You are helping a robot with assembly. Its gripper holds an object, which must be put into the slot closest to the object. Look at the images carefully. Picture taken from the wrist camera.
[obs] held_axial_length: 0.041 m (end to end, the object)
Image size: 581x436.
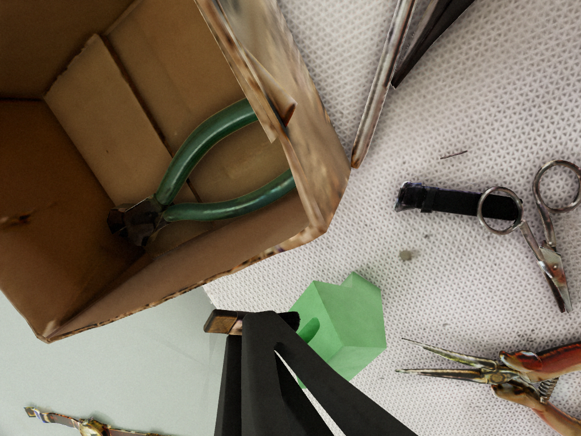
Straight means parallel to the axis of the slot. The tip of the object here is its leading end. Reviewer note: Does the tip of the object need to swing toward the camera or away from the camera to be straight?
The tip needs to swing 3.1° away from the camera.
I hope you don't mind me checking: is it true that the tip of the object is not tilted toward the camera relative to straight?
No
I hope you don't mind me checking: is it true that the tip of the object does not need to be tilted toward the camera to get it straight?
Yes
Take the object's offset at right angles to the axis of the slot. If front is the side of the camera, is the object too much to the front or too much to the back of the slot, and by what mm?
Too much to the front, 10.4 mm.
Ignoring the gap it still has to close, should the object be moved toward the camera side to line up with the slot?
No
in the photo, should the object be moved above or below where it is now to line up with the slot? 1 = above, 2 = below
2
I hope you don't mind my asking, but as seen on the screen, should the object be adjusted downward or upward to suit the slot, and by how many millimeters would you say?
Downward, 2.6 mm
